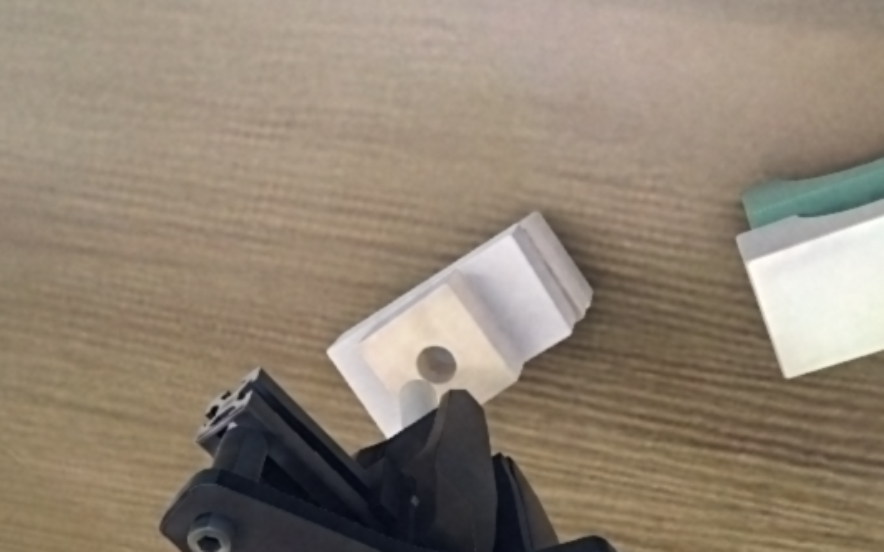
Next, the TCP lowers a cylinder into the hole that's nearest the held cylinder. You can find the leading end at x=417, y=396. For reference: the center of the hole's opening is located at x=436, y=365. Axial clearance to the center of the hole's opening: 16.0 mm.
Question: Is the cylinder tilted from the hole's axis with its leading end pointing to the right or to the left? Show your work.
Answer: Leading end at x=417, y=396
10 mm back along its center line: x=420, y=416
If it were straight, that would be at x=406, y=413
The difference has a component of 13.4 px to the right
At about 4.46 px/mm, that's 13.4 / 4.46 = 3.0 mm
Its rear end leans asin(3.0 / 10) = 17° that way, so its leading end points to the left
=> left
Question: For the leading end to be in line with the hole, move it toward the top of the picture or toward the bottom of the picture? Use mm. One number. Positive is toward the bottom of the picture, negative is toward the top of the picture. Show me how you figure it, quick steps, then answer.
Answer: Leading end at x=417, y=396, hole at x=436, y=365
Gap along the axis ≈ 16.0 mm
Pushed straight in, it lands at x=432, y=372
Its miss has a component of 7.1 px toward the bottom of the picture
Scale that way ≈ 3.86 px/mm
Offset = 7.1 / 3.86 = 1.8 mm
=> -1.8
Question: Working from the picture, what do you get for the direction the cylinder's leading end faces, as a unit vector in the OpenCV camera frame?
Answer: [-0.13, -0.38, 0.91]
